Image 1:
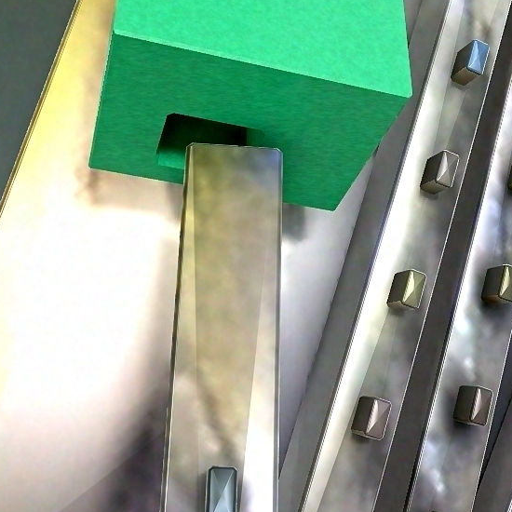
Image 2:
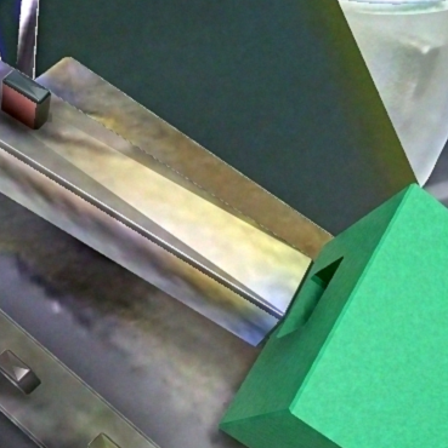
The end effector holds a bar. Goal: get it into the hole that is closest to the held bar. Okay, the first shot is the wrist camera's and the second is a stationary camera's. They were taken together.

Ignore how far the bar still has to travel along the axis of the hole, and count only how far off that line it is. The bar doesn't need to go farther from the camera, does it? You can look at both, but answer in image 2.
Yes, it does.
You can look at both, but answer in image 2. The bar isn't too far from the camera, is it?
No, it isn't.
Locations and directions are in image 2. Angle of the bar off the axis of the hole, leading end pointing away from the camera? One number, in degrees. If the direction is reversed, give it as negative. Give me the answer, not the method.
-5
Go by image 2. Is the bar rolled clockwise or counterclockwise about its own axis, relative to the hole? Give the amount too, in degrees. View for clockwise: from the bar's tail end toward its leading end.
11° counterclockwise
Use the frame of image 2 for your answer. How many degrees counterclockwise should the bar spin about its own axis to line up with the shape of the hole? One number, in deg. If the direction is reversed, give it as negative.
-11
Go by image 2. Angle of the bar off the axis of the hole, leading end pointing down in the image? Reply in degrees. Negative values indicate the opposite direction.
-4
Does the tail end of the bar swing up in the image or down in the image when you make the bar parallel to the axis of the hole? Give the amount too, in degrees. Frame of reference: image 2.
4° up
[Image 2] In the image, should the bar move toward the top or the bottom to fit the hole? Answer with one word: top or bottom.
top
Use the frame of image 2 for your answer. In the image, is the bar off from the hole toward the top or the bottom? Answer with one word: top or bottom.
bottom
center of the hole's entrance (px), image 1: (208, 147)
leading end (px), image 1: (232, 164)
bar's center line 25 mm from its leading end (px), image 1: (227, 283)
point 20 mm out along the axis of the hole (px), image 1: (202, 234)
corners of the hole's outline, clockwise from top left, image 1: (168, 111), (266, 131), (243, 180), (152, 163)
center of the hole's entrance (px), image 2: (309, 298)
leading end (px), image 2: (287, 304)
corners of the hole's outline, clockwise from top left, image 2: (312, 275), (345, 254), (305, 325), (274, 340)
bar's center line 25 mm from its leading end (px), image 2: (187, 242)
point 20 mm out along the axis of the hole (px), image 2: (235, 244)
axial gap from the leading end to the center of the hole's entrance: 3.7 mm
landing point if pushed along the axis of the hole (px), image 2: (301, 314)
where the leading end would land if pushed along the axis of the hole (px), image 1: (233, 148)
